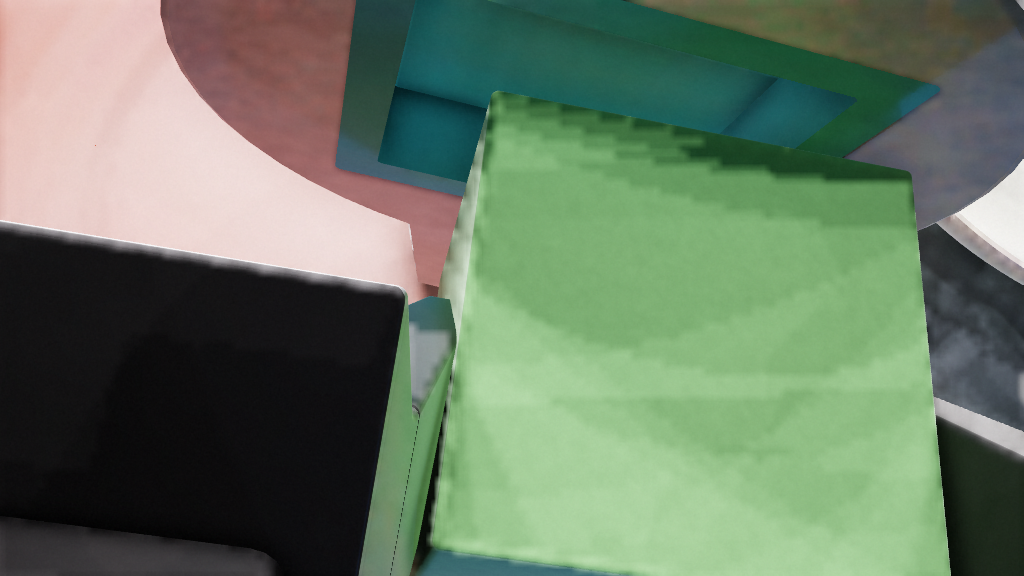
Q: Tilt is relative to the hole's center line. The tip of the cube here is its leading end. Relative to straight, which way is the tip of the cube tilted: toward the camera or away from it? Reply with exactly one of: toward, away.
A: away
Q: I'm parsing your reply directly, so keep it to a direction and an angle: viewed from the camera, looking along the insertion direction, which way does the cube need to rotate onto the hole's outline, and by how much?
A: clockwise 3°
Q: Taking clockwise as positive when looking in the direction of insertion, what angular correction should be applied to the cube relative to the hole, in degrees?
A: 3°
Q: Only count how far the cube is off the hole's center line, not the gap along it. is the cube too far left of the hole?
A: no
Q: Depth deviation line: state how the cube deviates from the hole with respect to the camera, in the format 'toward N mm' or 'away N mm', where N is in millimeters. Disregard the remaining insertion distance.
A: away 6.0 mm
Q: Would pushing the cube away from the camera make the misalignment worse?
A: Yes
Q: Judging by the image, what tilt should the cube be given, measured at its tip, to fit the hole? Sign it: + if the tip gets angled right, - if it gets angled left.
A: 3°
